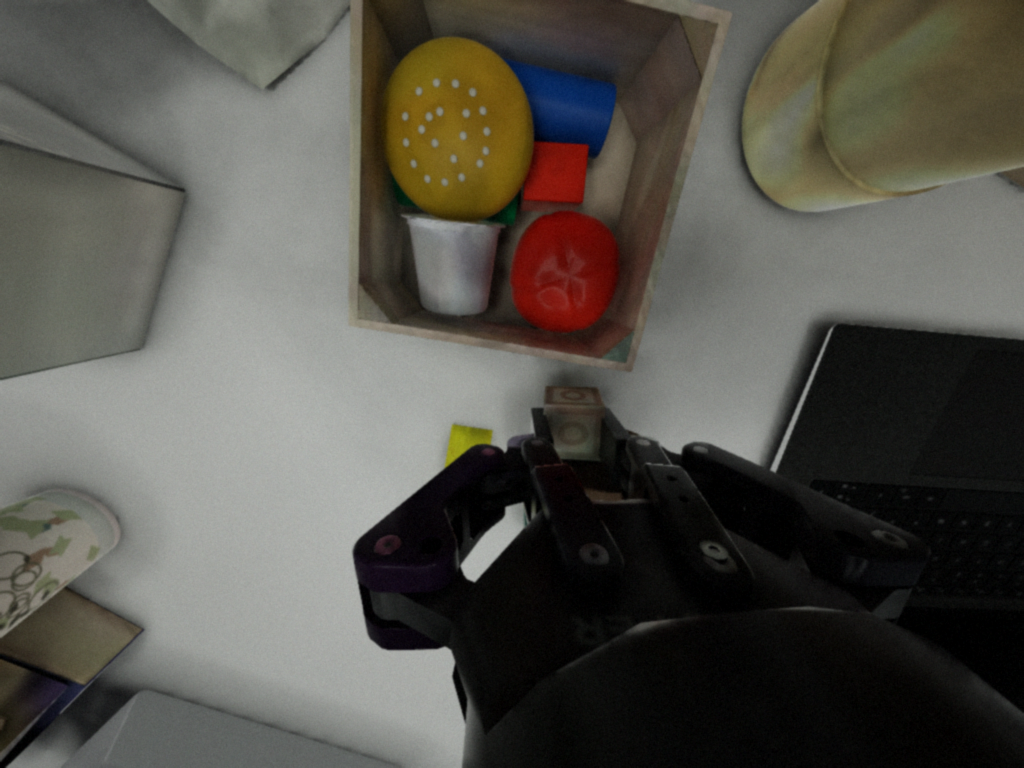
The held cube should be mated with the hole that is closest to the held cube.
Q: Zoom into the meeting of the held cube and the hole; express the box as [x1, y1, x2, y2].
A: [490, 350, 680, 540]
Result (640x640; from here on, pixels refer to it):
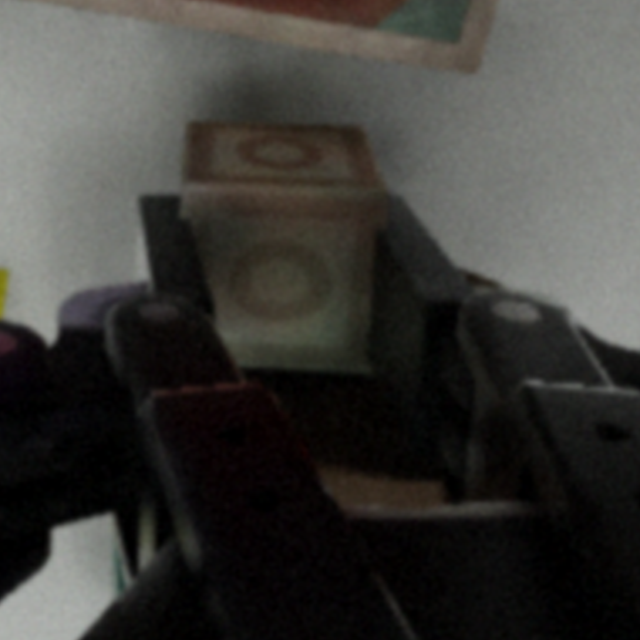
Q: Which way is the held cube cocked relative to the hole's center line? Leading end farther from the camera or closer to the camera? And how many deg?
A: 0°
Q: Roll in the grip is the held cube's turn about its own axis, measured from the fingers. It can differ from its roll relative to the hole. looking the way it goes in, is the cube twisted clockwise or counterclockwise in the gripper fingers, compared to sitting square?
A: clockwise
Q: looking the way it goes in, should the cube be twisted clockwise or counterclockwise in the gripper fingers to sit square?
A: counterclockwise
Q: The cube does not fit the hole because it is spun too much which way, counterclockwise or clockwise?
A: clockwise
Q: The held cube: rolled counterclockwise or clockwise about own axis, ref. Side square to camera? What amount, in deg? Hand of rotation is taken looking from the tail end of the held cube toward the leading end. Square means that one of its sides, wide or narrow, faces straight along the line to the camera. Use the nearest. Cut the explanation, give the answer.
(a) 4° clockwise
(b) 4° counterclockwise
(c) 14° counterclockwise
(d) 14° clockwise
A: b
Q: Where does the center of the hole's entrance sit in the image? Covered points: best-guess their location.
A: [361, 338]
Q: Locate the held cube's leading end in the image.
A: [270, 322]
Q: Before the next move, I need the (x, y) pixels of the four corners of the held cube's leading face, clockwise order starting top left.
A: [181, 276], [351, 284], [375, 376], [176, 365]
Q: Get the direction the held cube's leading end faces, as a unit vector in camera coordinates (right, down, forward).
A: [0.01, 0.95, 0.32]
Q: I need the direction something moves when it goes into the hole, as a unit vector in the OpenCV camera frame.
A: [0.00, 0.95, 0.32]
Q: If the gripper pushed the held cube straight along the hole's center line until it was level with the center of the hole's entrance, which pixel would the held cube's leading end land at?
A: [269, 335]
